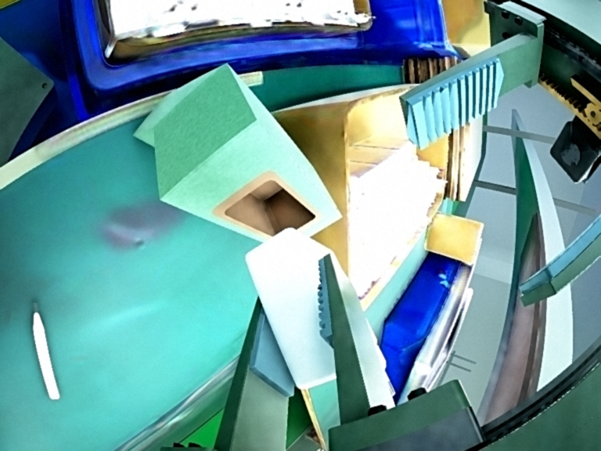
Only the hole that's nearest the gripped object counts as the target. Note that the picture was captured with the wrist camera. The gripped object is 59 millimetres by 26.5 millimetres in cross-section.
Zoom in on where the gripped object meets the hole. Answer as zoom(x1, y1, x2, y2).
zoom(140, 120, 360, 340)
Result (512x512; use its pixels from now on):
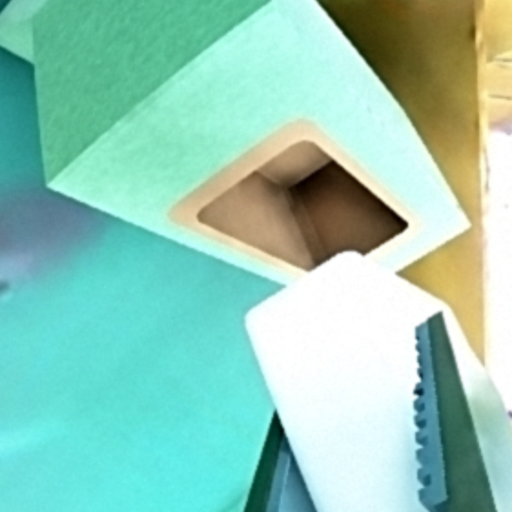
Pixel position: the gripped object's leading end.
(357, 305)
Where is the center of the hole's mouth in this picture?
(317, 222)
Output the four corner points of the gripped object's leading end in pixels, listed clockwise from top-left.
(238, 311), (346, 242), (444, 300), (365, 346)
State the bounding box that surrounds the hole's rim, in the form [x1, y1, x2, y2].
[189, 135, 412, 280]
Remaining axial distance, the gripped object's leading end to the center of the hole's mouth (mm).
25 mm
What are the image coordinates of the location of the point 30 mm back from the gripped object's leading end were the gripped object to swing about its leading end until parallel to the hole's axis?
(414, 427)
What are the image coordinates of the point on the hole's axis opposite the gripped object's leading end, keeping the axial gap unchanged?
(357, 310)
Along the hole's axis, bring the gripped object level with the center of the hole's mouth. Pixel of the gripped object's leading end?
(317, 216)
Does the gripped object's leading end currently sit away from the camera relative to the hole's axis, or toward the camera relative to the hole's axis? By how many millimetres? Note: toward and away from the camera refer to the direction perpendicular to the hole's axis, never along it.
Toward, 3 mm
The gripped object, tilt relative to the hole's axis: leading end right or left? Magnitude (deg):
Right, 0.4°
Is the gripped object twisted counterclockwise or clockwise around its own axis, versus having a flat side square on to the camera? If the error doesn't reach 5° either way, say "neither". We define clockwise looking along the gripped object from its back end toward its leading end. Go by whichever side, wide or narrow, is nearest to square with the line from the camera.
Counterclockwise
